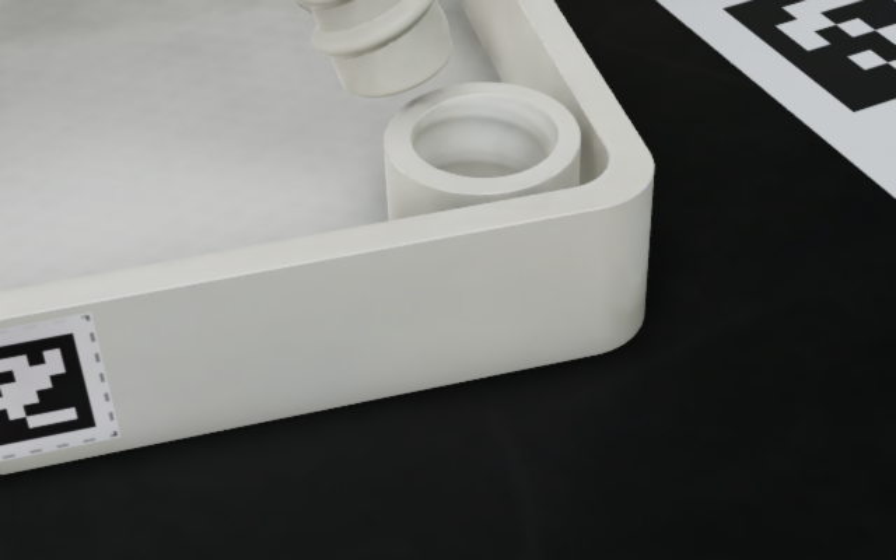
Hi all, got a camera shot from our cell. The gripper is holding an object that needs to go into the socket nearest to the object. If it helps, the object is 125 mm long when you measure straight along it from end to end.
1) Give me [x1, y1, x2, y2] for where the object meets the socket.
[230, 0, 680, 450]
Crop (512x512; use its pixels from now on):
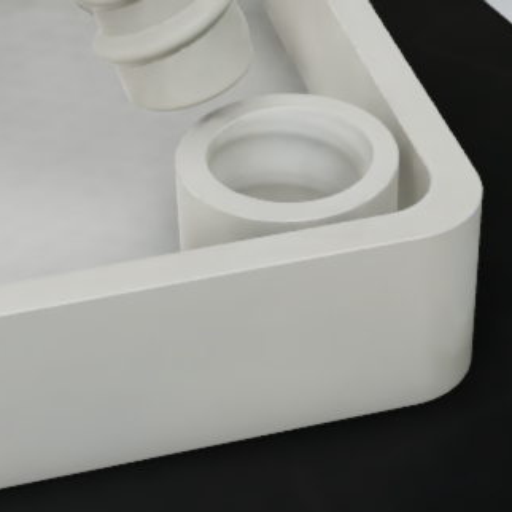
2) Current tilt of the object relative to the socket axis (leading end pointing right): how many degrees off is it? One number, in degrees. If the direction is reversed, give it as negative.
16
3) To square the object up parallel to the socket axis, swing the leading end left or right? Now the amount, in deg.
16 deg left
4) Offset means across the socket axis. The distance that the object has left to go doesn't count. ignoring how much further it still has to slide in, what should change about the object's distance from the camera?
make it closer
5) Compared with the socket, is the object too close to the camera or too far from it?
Too far
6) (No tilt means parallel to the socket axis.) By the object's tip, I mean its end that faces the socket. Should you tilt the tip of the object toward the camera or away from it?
away
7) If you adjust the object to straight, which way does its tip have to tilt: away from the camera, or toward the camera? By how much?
Away from the camera, 4 degrees
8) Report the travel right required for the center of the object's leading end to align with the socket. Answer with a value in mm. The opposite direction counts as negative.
14.0
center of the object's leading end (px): [192, 77]
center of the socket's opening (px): [289, 153]
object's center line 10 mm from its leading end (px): [170, 20]
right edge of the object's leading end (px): [255, 58]
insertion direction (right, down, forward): [0.03, 0.77, 0.64]
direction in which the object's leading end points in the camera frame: [0.30, 0.77, 0.57]
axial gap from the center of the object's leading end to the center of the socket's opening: 4.8 mm
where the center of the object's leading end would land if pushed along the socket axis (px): [193, 104]
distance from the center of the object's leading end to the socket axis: 19.9 mm
